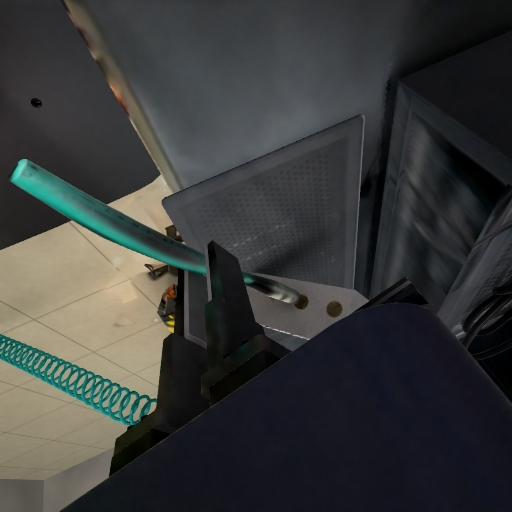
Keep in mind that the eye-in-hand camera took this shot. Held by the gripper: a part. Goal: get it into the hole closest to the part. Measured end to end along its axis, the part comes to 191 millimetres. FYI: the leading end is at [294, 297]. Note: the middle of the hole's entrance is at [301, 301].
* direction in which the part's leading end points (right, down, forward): [0.57, 0.30, 0.77]
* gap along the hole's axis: 18.8 mm
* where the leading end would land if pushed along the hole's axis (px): [305, 303]
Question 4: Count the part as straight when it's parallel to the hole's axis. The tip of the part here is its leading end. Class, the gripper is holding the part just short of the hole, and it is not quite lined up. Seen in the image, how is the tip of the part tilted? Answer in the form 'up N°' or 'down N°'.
up 2°
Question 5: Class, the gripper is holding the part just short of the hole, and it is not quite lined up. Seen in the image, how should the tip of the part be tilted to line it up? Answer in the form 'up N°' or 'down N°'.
down 2°
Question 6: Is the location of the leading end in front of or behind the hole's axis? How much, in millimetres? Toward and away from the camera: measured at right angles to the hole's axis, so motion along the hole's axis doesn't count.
in front, 3.8 mm
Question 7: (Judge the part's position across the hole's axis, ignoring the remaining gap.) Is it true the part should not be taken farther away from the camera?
No
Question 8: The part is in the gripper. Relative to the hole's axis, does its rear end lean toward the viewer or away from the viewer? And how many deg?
toward, 1°
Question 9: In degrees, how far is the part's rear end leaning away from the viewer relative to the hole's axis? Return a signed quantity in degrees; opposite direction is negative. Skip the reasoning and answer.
-1
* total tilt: 2°
